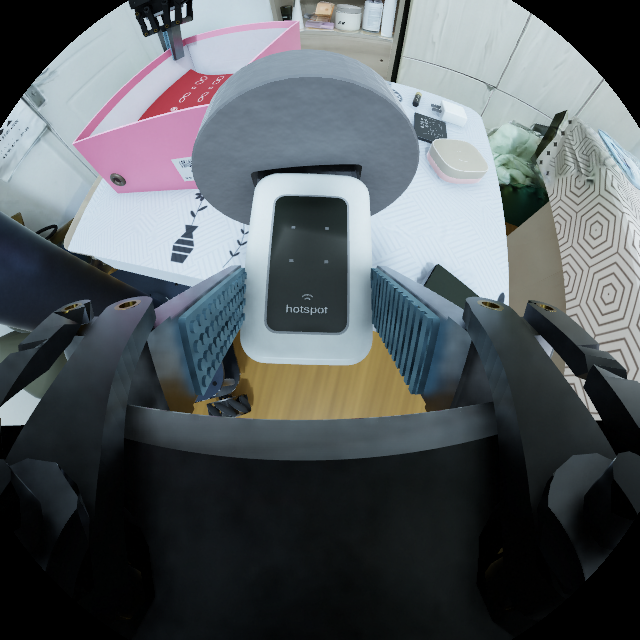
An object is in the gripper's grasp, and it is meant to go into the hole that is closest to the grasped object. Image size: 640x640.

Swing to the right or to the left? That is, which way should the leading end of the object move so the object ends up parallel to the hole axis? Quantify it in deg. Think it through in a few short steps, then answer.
Leading end at (312, 179)
50 mm back along its center line: (308, 269)
If it were straight, that would be at (319, 264)
The difference has a component of 11.8 px to the left
At about 2.25 px/mm, that's 11.8 / 2.25 = 5.2 mm
Its rear end leans asin(5.2 / 50) = 6° that way, so its leading end points to the right
=> Left, 6°
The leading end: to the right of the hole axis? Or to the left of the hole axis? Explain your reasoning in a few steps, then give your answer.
Leading end at (312, 179), hole at (306, 176)
Gap along the axis ≈ 2.7 mm
Pushed straight in, it lands at (312, 176)
Its miss has a component of 5.4 px to the right
Scale that way ≈ 1.91 px/mm
Offset = 5.4 / 1.91 = 2.8 mm
=> Right
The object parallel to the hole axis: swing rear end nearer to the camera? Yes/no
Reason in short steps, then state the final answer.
If it were straight, the object would be seen about 47° from end-on
It's seen about 53° from end-on
Its rear end leans 53 - 47 = 6° further from the camera, so its leading end points nearer to the camera
=> Yes
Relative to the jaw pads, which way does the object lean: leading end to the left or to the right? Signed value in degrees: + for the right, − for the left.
2
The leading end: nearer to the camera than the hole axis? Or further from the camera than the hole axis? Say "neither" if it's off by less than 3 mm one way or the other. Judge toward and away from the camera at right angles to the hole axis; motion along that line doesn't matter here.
neither
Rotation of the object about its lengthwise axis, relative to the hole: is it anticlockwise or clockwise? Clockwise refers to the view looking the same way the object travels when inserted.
Clockwise
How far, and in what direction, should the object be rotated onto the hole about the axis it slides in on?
3 degrees counterclockwise
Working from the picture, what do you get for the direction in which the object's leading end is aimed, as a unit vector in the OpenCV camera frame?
[0.03, -0.99, 0.10]
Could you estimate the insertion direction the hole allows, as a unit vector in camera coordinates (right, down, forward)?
[-0.08, -0.98, 0.20]
